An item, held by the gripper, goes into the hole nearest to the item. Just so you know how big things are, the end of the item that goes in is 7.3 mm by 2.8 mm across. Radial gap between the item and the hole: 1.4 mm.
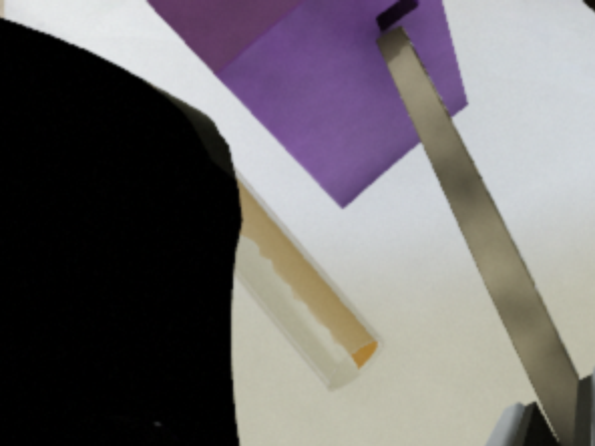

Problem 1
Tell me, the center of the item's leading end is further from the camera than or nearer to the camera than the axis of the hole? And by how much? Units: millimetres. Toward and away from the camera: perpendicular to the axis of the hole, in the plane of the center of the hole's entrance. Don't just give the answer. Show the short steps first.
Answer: Leading end at (390, 35), hole at (397, 11)
Gap along the axis ≈ 2.2 mm
Pushed straight in, it lands at (383, 29)
Its miss has a component of 3.1 px further from the camera
Scale that way ≈ 2.79 px/mm
Offset = 3.1 / 2.79 = 1.1 mm
So: Further, 1.1 mm
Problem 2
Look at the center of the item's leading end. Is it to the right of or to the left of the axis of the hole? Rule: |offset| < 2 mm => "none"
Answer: Left
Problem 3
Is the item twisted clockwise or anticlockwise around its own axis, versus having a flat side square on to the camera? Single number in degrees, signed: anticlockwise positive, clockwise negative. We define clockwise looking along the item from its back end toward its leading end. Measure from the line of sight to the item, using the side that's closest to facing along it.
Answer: +9
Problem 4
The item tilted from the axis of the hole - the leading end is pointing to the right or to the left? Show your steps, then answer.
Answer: Leading end at (390, 35)
50 mm back along its center line: (484, 232)
If it were straight, that would be at (555, 185)
The difference has a component of 81.2 px to the left
At about 5.51 px/mm, that's 81.2 / 5.51 = 14.7 mm
Its back end leans asin(14.7 / 50) = 17° that way, so its leading end points to the right
So: Right
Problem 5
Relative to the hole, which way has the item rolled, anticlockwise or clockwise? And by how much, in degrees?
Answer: Anticlockwise, 12°
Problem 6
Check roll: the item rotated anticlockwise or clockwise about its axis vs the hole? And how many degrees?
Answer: Anticlockwise, 12°
